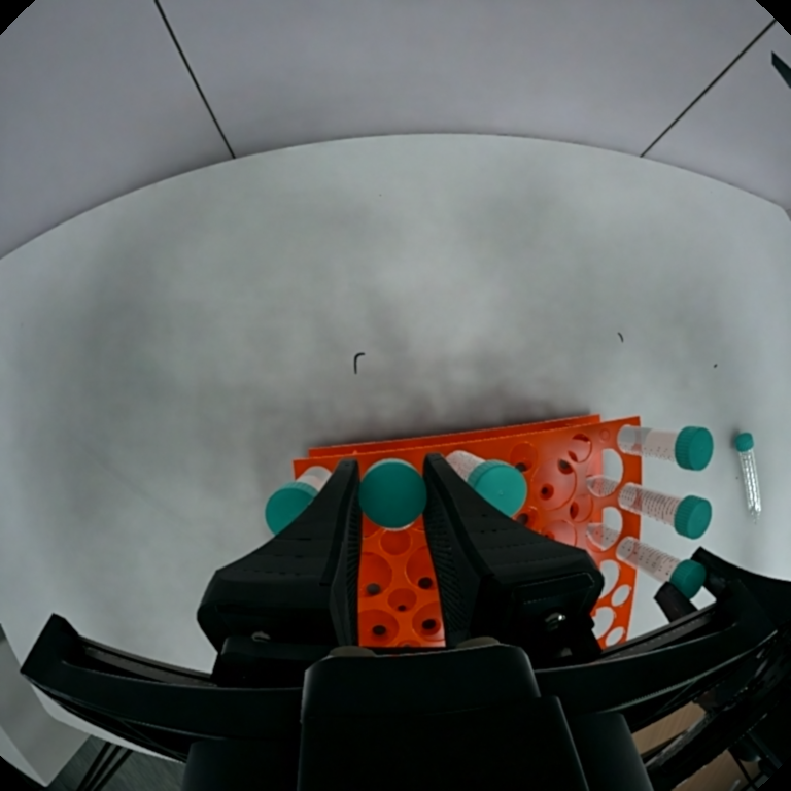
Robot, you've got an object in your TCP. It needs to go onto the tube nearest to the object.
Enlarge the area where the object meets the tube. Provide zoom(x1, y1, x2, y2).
zoom(340, 430, 480, 570)
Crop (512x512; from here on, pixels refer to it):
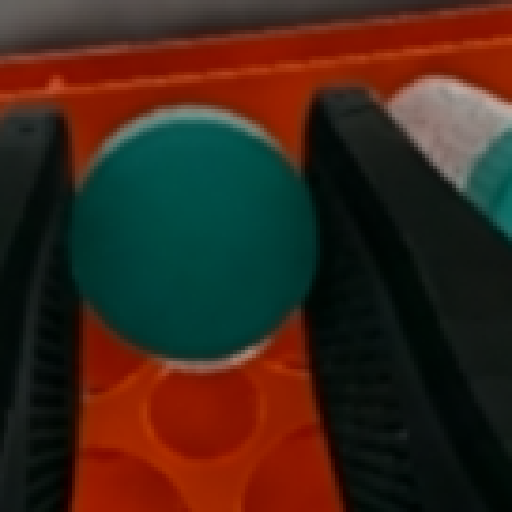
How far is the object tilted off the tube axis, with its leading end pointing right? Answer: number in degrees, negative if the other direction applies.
+1
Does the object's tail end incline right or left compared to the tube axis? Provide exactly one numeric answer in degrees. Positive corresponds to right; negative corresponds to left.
-1
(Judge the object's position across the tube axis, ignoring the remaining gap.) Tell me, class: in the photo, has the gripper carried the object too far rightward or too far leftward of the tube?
It has carried it too far leftward.
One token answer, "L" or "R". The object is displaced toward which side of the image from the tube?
L
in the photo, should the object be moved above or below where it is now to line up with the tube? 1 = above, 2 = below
2
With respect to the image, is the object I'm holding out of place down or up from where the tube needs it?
up
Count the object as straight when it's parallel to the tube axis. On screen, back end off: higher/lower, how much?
Higher, 4°
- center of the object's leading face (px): (190, 224)
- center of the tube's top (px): (202, 288)
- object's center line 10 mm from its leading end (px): (194, 243)
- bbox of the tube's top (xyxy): [113, 203, 290, 370]
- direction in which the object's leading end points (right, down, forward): [-0.04, 0.10, 0.99]
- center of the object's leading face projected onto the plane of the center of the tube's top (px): (188, 213)
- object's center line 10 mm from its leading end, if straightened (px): (196, 251)
